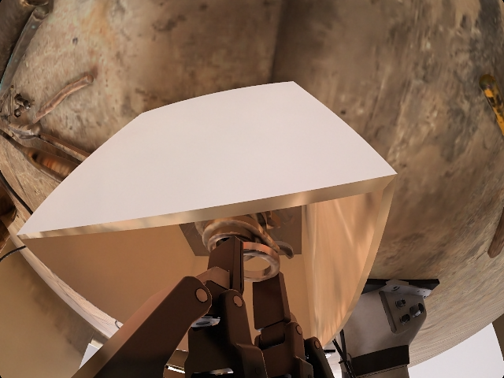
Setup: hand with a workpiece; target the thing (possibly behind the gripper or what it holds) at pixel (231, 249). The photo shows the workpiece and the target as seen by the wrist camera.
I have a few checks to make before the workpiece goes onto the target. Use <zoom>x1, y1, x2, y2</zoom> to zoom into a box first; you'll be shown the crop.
<zoom>150, 160, 330, 340</zoom>
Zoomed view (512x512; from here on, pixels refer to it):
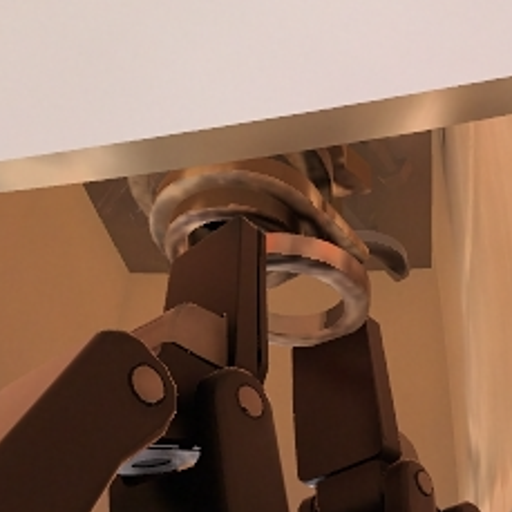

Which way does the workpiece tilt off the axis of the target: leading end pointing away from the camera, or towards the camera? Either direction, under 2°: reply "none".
none

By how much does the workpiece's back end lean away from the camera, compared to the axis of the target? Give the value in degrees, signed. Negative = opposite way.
1

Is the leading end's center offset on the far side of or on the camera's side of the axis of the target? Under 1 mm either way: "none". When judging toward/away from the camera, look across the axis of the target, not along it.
camera's side

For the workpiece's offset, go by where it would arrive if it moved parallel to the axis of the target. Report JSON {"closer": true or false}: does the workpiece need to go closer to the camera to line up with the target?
{"closer": false}

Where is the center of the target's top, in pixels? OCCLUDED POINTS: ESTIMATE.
(232, 255)

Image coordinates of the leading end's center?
(288, 285)

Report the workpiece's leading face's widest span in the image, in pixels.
163 px

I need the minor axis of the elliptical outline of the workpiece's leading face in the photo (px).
92 px

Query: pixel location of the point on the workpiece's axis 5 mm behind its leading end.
(286, 303)

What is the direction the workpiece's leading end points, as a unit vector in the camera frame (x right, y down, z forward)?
[0.10, -0.58, 0.80]

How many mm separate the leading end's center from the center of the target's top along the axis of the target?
16.1 mm

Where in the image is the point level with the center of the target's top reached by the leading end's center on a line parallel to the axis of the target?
(294, 231)
